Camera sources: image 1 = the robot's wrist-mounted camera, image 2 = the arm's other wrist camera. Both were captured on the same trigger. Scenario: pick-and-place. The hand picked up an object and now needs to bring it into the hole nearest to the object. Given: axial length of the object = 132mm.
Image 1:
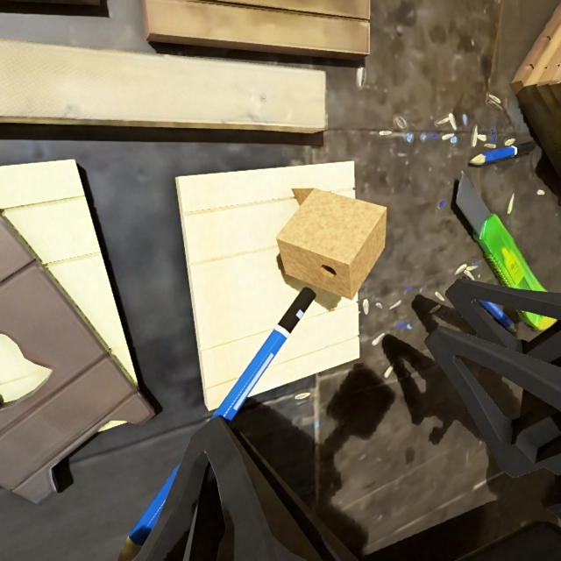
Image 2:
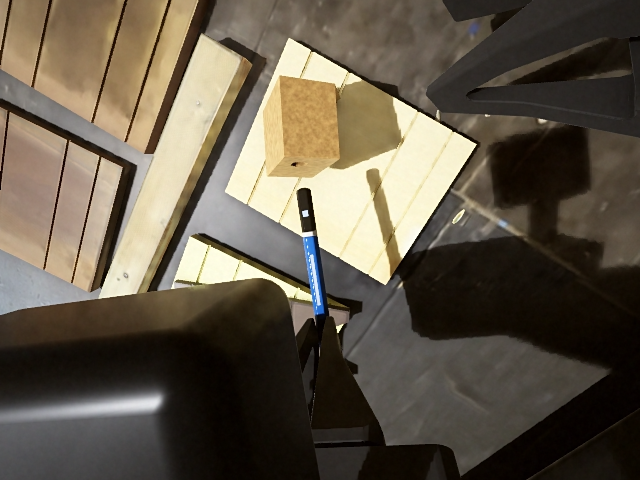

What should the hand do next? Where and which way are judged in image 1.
Swing the object's back end 7.3° closer to the camera, pivoting on its leading end. Shift the object 2 mm right and 3 mm closer to the camera. Then push it straight in.
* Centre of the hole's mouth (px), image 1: x=328, y=271
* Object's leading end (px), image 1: x=310, y=289
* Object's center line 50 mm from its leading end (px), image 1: x=247, y=381
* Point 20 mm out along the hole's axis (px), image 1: x=306, y=303
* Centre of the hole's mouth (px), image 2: x=299, y=164
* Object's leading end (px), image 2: x=302, y=187
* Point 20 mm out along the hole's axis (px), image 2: x=301, y=203
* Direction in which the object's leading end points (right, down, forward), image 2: [-0.15, -0.99, -0.07]
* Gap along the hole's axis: 12 mm
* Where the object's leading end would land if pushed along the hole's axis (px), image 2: x=301, y=166
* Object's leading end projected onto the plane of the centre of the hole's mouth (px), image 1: x=323, y=272
